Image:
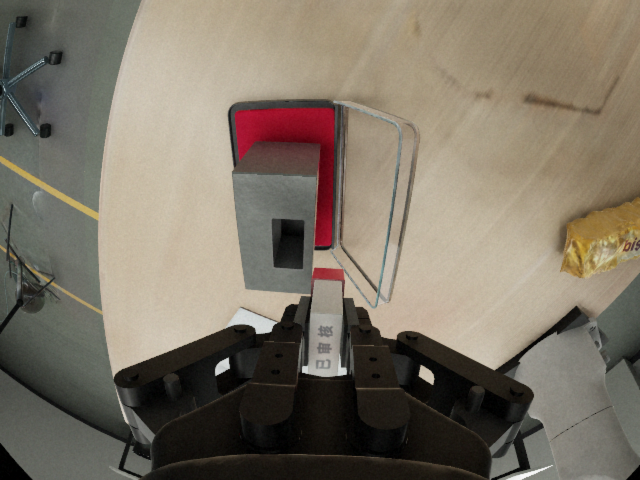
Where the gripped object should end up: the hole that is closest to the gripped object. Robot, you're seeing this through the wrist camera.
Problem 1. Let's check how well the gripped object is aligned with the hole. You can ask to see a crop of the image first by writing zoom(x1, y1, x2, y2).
zoom(170, 140, 460, 430)
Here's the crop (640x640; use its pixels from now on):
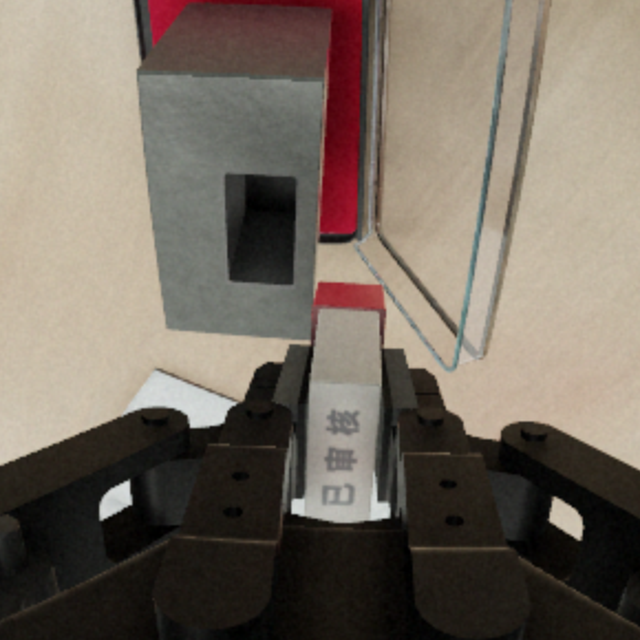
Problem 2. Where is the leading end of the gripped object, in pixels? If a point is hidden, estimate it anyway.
[346, 344]
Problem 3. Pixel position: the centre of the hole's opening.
[260, 232]
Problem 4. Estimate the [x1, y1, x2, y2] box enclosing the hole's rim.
[223, 172, 296, 285]
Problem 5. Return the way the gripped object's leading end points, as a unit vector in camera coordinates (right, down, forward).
[0.04, -0.18, 0.98]
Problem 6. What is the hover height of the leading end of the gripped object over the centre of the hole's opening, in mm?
18.0 mm
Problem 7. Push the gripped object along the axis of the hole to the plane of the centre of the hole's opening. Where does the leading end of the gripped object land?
[347, 302]
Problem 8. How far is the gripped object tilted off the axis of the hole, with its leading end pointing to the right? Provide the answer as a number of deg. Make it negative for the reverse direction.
+3
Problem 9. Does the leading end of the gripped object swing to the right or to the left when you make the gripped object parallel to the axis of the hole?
Left
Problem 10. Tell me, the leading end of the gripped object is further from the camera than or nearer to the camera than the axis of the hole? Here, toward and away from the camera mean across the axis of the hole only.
Further
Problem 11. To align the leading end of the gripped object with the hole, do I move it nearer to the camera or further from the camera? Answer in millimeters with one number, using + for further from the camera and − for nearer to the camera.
-23.3
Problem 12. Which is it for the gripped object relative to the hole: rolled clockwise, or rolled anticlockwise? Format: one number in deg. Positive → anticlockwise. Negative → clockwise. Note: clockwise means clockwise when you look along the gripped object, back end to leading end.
+1
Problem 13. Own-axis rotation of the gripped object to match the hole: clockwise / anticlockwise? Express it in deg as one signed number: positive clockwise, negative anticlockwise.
+1
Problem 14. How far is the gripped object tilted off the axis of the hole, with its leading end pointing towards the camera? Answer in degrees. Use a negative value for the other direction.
-25
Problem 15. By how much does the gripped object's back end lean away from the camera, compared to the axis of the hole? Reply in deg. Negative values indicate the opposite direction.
-25
